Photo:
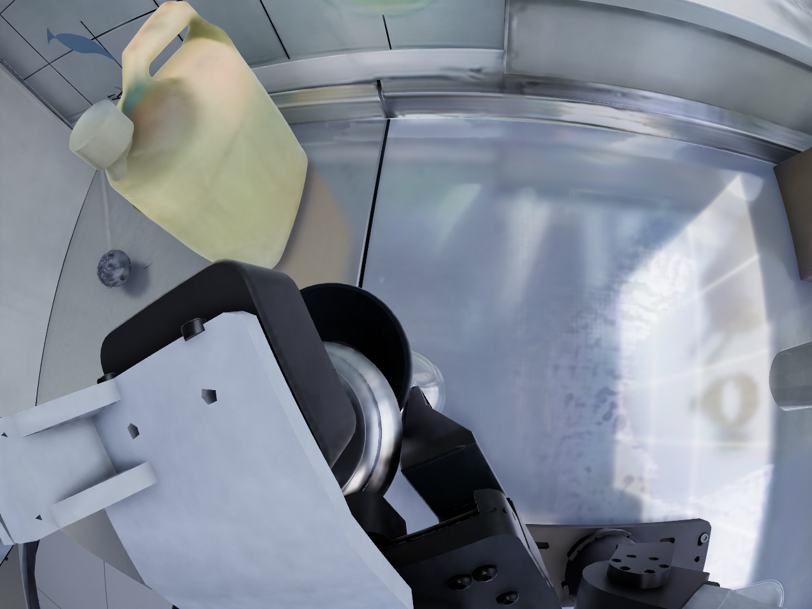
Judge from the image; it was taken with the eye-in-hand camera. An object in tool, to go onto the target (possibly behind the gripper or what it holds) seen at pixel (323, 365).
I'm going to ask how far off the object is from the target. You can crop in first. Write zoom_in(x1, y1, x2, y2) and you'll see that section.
zoom_in(50, 150, 500, 600)
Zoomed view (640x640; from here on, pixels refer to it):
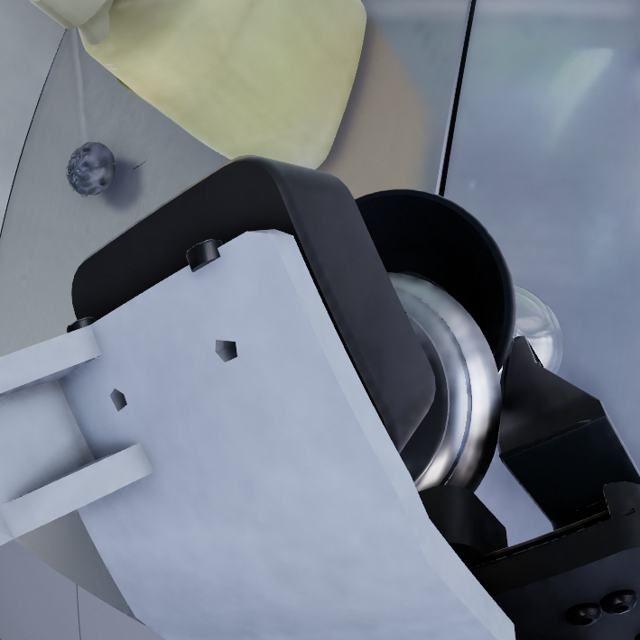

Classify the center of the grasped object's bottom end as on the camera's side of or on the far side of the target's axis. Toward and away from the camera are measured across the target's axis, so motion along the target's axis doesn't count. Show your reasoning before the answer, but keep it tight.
Leading end at (370, 405), target at (388, 307)
Gap along the axis ≈ 8.0 mm
Pushed straight on, it lands at (382, 404)
Its miss has a component of 4.7 px towards the camera
Scale that way ≈ 3.84 px/mm
Offset = 4.7 / 3.84 = 1.2 mm
Answer: camera's side

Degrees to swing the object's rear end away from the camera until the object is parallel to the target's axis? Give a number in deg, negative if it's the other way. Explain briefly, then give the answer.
If it were straight, the object would be seen about 23° from end-on
It's seen about 30° from end-on
Its rear end leans 30 - 23 = 7° away from the camera, so its leading end points towards the camera
Answer: -7

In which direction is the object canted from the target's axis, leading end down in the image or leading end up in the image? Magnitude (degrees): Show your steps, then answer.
Leading end at (370, 405)
10 mm back along its center line: (347, 401)
If it were straight, that would be at (352, 407)
The difference has a component of 4.7 px up in the image
At about 4.61 px/mm, that's 4.7 / 4.61 = 1.0 mm
Its rear end leans asin(1.0 / 10) = 6° that way, so its leading end points down in the image
Answer: down, 6 deg
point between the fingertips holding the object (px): (445, 388)
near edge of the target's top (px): (513, 317)
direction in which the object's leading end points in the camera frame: [0.28, 0.37, 0.89]
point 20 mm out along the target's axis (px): (355, 295)
